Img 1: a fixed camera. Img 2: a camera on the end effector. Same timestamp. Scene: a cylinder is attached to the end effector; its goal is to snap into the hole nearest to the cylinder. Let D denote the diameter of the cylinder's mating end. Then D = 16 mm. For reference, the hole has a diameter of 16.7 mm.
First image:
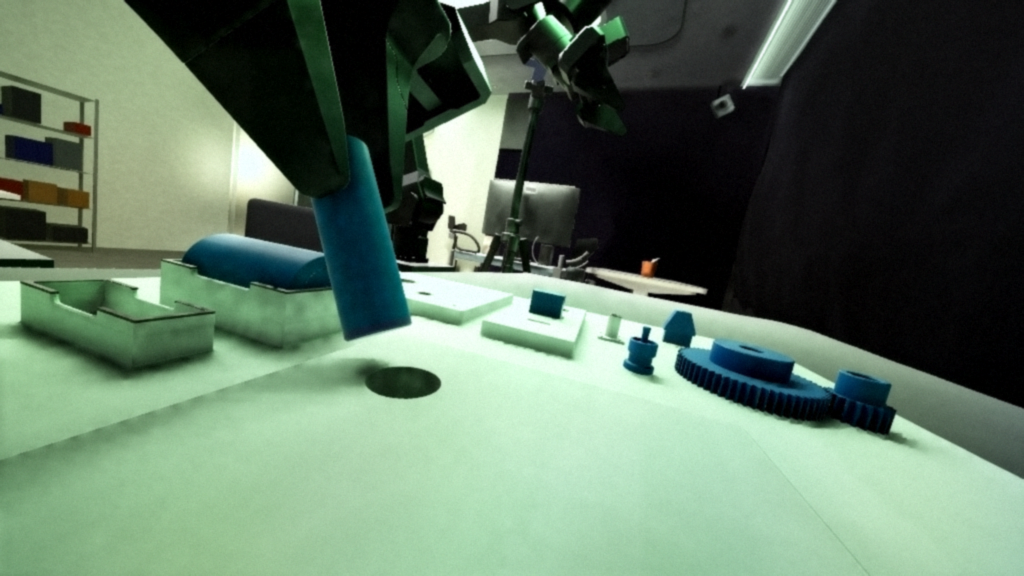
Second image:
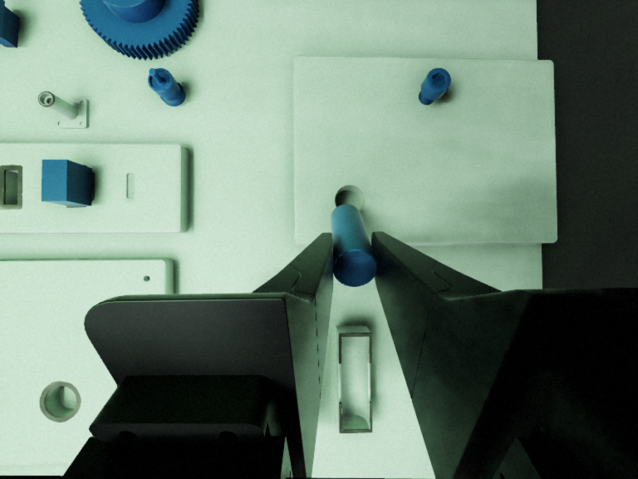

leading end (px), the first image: [380, 333]
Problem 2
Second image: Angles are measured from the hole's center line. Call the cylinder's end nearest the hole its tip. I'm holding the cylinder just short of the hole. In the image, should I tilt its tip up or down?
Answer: Down
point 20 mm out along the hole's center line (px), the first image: [416, 297]
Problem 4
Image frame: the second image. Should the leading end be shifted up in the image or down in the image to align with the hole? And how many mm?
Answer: up, 11.0 mm
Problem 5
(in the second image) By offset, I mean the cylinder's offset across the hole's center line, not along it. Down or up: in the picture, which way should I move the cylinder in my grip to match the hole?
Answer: up
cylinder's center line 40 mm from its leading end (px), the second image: [352, 256]
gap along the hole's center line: 8.1 mm
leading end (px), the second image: [345, 218]
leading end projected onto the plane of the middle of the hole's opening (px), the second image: [343, 219]
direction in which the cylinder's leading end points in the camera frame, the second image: [0.02, -0.44, 0.90]
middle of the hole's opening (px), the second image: [350, 200]
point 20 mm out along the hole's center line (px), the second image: [356, 193]
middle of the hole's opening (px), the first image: [404, 380]
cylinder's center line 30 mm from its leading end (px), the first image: [352, 219]
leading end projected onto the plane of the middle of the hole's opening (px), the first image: [376, 363]
